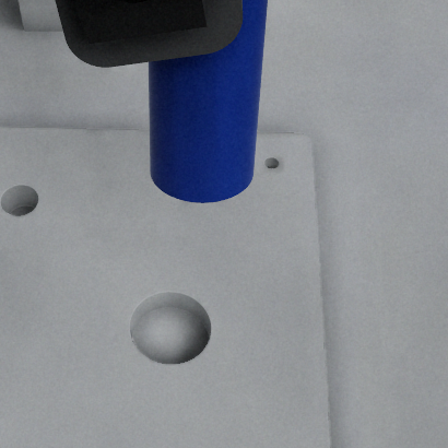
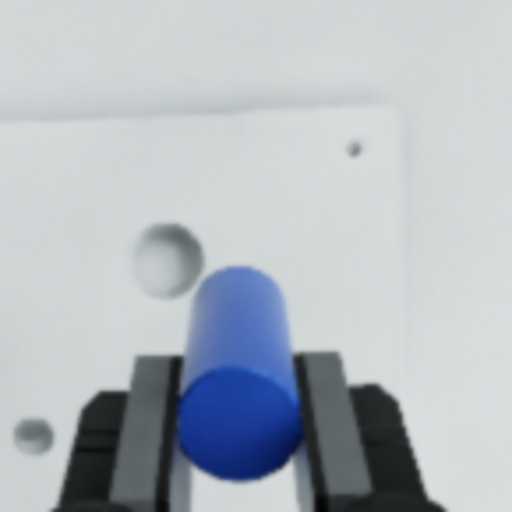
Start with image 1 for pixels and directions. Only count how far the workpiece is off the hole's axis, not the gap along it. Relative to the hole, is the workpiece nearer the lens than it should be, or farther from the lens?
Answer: Nearer
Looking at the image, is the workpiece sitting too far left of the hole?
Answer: No
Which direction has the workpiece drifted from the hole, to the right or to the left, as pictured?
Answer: It has drifted to the right.
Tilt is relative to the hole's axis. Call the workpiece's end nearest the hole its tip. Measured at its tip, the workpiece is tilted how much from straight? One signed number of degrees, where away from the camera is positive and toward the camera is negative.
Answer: -15.3°
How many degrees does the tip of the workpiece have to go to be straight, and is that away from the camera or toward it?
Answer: 15.3°, away from the camera
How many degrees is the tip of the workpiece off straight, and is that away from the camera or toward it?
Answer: 15.3°, toward the camera
